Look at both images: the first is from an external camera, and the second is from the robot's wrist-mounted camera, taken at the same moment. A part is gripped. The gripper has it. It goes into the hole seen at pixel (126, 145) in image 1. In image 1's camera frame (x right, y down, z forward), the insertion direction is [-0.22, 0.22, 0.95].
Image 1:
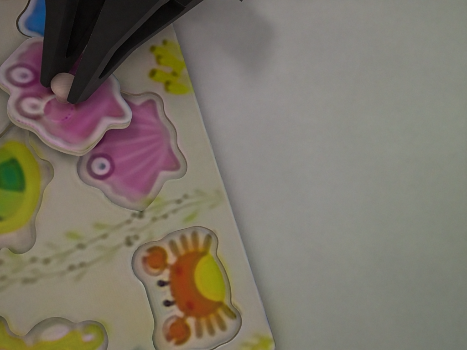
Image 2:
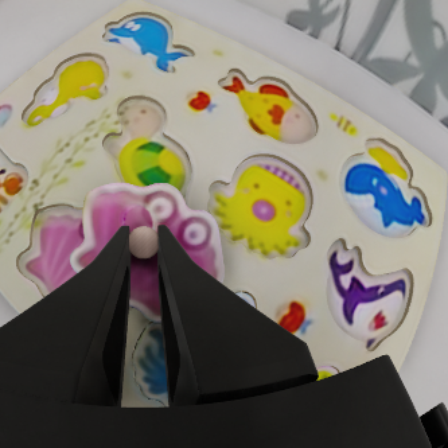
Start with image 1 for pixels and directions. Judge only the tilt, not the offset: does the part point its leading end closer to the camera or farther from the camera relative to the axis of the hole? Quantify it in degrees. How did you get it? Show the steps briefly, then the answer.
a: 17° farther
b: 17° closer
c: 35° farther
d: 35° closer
If it were straight, the part would be seen about 22° from end-on
It's seen about 39° from end-on
Its rear end leans 39 - 22 = 17° farther from the camera, so its leading end points closer to the camera
=> b

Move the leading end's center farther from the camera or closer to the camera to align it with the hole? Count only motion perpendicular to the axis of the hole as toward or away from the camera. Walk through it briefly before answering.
Image 1: leading end at [64, 95], hole at [126, 145]
Image 2: leading end at [148, 247], hole at [79, 256]
Let g be the gap along the axis, d the offset away from image 1's camera, and s the offset to the right in image 1
s ≈ -25.3 mm
In image 1 it looks 21.3 mm out along the axis: 0.27 g + 0.95 d + 0.18 s = 21.3
In image 2 it looks -19.7 mm out along the axis: 0.29 g - 0.93 d + 0.22 s = -19.7
Solving: g = 20.2 mm, d = 21.5 mm
=> Closer

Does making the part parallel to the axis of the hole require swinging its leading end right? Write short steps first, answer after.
Leading end at [64, 95]
10 mm back along its center line: [66, 81]
If it were straight, that would be at [62, 87]
The difference has a component of 4.6 px right
At about 2.38 px/mm, that's 4.6 / 2.38 = 1.9 mm
Its rear end leans asin(1.9 / 10) = 11° that way, so its leading end points left
=> Yes

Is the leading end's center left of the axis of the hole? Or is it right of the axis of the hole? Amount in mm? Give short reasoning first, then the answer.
Leading end at [64, 95], hole at [126, 145]
Gap along the axis ≈ 19.7 mm
Pushed straight in, it lands at [68, 110]
Its miss has a component of 52.3 px left
Scale that way ≈ 2.07 px/mm
Offset = 52.3 / 2.07 = 25.3 mm
=> Left, 25.3 mm
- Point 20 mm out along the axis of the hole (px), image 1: [126, 134]
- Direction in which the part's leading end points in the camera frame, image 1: [-0.34, 0.50, 0.79]
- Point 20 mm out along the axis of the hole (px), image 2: [68, 248]
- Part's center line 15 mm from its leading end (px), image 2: [149, 253]
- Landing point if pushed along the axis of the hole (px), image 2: [149, 256]

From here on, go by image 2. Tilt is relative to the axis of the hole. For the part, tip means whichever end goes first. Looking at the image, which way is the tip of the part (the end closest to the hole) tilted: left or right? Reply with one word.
left
